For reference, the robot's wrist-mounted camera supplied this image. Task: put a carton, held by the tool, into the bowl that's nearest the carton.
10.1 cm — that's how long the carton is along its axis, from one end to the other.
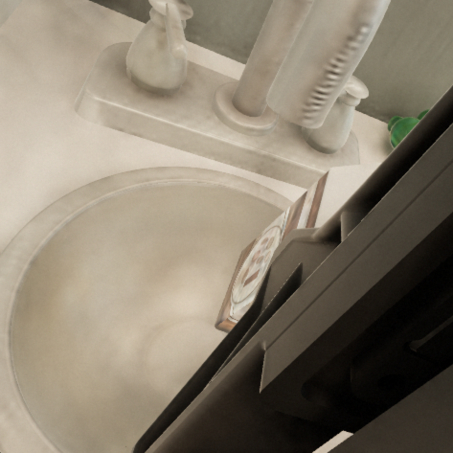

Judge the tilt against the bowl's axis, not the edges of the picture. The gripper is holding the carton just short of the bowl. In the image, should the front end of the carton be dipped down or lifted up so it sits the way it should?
down

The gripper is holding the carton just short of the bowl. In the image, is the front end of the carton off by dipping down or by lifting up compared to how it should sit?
up

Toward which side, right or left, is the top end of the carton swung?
right

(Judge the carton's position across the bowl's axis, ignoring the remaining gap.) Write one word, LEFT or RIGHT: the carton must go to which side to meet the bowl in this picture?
LEFT

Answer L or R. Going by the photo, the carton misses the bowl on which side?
R
